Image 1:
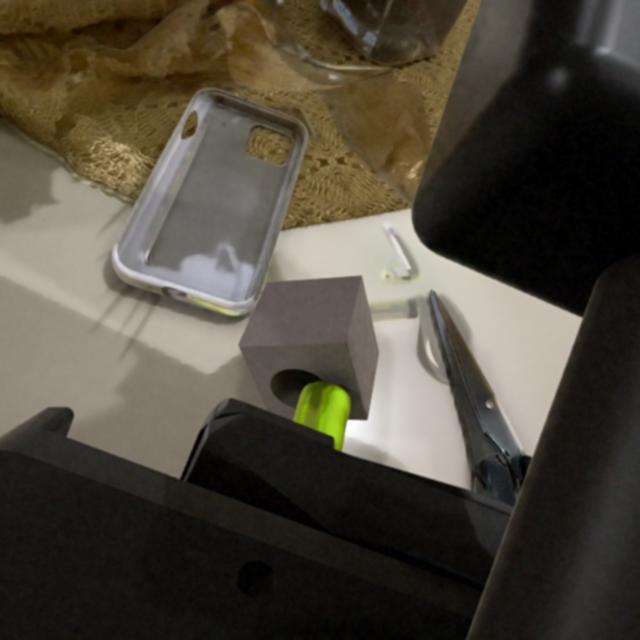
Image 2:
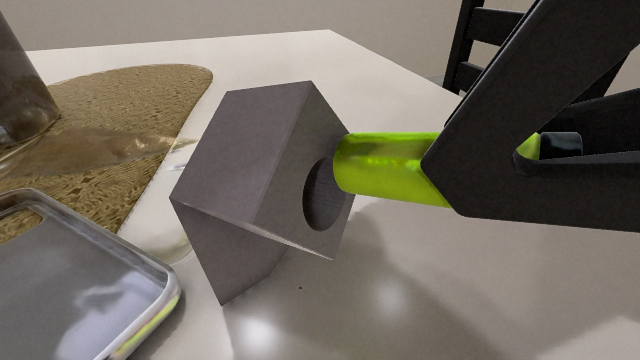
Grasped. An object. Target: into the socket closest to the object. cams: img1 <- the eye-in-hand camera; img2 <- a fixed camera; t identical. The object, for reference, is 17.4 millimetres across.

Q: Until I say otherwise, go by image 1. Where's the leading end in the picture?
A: (326, 396)

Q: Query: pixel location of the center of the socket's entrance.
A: (299, 390)

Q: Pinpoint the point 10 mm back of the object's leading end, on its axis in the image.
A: (320, 419)

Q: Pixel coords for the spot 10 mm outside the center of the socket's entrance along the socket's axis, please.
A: (293, 412)

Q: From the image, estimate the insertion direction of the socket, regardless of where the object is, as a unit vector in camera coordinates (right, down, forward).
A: [0.20, -0.65, 0.73]

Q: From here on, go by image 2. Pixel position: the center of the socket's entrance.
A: (326, 194)

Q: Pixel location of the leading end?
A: (347, 162)

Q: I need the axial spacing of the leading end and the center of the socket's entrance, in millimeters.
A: 3.2 mm

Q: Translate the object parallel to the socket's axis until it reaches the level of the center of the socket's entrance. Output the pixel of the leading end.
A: (338, 161)

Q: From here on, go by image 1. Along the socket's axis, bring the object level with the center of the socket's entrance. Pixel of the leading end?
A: (328, 389)

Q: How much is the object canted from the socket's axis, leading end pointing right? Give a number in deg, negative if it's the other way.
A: -0.3

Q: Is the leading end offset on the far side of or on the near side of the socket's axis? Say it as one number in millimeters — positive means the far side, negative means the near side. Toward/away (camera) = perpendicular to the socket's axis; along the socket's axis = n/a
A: -4.4

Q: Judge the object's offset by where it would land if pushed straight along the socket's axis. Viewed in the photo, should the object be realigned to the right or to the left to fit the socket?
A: Left

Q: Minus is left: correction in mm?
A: -9.5 mm
